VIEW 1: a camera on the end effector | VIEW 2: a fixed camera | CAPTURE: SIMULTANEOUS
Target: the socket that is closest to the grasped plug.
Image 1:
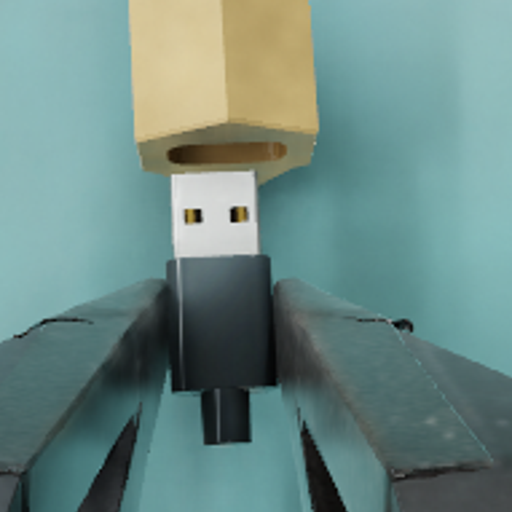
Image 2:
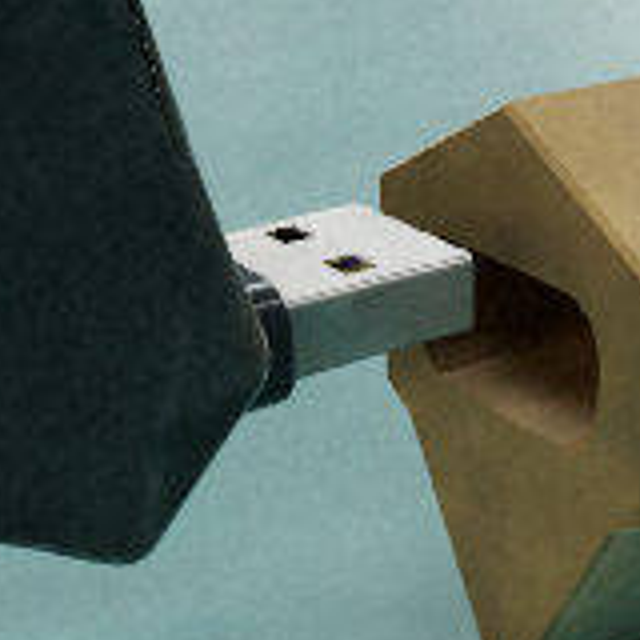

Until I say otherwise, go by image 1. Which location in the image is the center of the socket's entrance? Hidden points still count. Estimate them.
(227, 153)
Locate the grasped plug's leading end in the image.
(214, 177)
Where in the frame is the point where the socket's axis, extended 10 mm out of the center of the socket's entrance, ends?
(231, 221)
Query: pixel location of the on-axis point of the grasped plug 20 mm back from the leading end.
(221, 319)
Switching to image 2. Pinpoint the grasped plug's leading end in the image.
(409, 263)
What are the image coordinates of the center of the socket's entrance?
(501, 340)
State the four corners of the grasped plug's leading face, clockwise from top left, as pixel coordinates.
(350, 200), (473, 255), (473, 332), (353, 271)
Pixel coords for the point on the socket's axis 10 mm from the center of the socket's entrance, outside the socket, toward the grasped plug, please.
(361, 385)
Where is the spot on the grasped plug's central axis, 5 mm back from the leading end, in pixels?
(335, 282)
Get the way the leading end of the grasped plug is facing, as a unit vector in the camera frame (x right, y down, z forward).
[0.82, -0.33, 0.47]
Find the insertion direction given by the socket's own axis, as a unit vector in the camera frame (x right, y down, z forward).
[0.81, -0.35, 0.47]
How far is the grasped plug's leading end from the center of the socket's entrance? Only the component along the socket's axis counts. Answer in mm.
5.0 mm
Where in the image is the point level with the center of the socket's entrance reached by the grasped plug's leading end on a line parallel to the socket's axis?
(479, 244)
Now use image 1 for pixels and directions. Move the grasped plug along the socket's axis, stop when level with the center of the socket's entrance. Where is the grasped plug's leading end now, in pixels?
(212, 142)
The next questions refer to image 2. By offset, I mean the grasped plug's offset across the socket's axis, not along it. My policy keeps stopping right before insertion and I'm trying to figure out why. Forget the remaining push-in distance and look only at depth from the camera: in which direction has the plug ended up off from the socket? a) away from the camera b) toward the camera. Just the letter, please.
b
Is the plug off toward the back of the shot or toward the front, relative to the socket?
Toward the front
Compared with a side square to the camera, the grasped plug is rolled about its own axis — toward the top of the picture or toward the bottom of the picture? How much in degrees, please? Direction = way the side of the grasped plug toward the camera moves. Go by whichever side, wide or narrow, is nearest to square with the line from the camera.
down, 24°
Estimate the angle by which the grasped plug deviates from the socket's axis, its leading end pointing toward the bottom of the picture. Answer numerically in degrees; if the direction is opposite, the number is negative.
+1
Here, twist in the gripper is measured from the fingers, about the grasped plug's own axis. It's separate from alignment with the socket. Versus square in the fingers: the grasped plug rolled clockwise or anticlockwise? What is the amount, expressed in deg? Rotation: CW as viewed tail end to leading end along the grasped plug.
clockwise, 1°
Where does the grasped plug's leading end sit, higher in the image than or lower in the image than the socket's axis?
higher
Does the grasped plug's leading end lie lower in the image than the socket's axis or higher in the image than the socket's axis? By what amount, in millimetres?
higher, 5.8 mm
